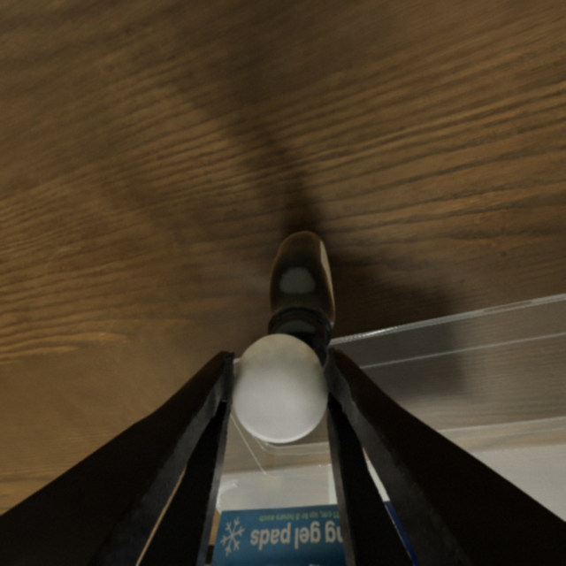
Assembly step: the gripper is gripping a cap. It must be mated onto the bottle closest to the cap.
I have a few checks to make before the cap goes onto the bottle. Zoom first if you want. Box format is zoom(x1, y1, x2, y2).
zoom(200, 280, 370, 450)
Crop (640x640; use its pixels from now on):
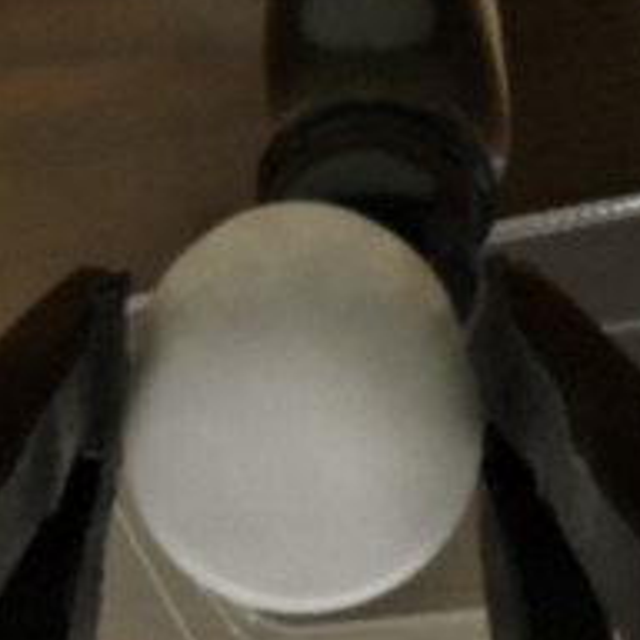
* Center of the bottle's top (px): [365, 281]
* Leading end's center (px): [299, 344]
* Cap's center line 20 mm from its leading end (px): [303, 435]
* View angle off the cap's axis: 20 deg
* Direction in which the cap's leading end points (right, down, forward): [-0.03, -0.04, 1.00]
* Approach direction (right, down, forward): [0.12, -0.42, 0.90]
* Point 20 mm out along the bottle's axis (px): [349, 428]
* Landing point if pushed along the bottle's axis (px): [311, 277]
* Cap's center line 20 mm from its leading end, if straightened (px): [267, 518]
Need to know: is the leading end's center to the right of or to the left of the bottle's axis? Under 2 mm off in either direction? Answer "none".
Left
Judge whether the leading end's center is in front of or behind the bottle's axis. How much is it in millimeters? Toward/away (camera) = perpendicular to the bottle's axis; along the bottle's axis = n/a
Behind, 0.7 mm
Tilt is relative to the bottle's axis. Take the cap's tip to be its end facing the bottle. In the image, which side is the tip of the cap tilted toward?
Left
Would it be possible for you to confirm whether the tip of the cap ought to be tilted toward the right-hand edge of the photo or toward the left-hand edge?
It ought to be tilted toward the right-hand edge.
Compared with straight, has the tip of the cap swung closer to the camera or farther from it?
farther
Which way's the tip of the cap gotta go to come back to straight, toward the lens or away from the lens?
Toward
